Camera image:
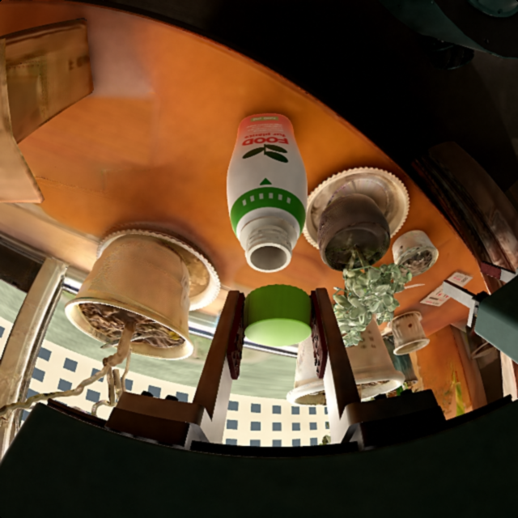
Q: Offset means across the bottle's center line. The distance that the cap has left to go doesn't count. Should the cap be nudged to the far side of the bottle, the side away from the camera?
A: Yes

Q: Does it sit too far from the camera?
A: No.

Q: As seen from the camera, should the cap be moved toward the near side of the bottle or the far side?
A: far

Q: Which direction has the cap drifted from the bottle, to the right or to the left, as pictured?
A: It has drifted to the right.

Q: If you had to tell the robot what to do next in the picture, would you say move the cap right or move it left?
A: I'd say move it left.

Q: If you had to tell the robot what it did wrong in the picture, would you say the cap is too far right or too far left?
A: I'd say it's too far right.
